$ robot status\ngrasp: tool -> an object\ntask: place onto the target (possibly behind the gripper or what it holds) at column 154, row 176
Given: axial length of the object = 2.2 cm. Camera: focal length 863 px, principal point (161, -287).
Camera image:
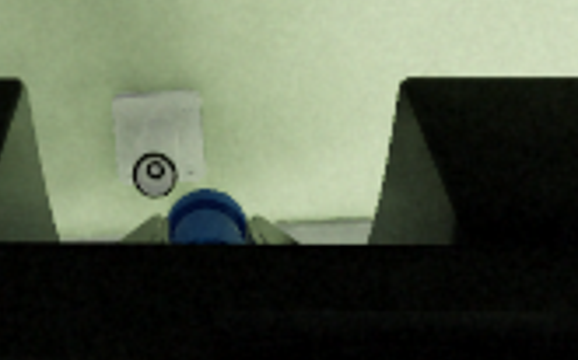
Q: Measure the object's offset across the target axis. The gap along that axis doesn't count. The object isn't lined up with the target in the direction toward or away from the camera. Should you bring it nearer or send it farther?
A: Nearer

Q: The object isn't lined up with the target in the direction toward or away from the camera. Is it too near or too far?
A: Too far

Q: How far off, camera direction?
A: 2.5 mm too far from the camera.

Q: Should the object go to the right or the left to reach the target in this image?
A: The left
